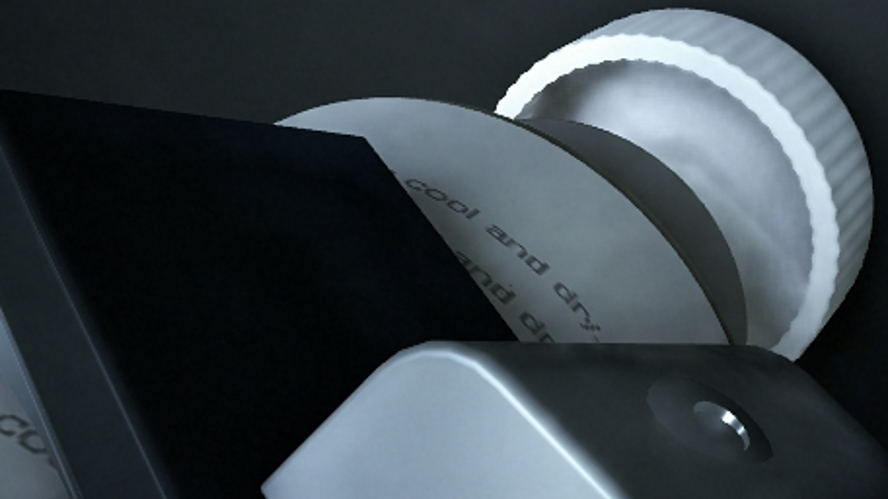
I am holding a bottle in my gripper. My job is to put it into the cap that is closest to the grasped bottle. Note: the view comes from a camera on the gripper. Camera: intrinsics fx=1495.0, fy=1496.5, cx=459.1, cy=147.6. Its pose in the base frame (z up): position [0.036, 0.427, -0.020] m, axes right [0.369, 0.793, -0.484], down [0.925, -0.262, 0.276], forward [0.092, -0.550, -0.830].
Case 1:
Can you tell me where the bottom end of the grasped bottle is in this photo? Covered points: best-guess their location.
x=556, y=306

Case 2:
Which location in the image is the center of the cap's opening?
x=643, y=226

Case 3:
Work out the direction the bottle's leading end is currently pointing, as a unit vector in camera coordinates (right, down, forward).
[0.42, -0.24, 0.87]

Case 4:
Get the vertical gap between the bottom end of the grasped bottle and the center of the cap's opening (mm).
20.4

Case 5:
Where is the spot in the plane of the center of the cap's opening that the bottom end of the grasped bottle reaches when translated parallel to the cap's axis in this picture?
x=643, y=233

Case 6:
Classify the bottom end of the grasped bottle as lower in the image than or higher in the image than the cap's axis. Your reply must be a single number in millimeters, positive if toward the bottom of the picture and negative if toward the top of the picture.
0.7

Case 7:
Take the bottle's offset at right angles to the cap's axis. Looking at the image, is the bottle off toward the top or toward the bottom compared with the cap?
It's off toward the bottom of the image.

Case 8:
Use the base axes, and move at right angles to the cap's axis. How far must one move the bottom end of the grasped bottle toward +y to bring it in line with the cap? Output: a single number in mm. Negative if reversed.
0.3

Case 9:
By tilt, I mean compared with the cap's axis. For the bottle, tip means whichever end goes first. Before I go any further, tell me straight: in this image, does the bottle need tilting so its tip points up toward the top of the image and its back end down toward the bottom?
Yes

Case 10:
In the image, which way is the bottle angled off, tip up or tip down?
Tip down

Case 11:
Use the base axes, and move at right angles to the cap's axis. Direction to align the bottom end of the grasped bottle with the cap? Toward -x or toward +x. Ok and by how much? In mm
0.6 mm -x

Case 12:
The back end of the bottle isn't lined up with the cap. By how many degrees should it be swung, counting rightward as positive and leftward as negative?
-3.9°

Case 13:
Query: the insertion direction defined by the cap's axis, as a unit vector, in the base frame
[0.00, 0.00, -1.00]

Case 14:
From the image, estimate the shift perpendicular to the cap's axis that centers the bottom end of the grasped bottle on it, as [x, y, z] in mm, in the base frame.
[-0.6, 0.3, 0.0]

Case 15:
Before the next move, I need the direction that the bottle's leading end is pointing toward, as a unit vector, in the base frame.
[0.01, -0.08, -1.00]
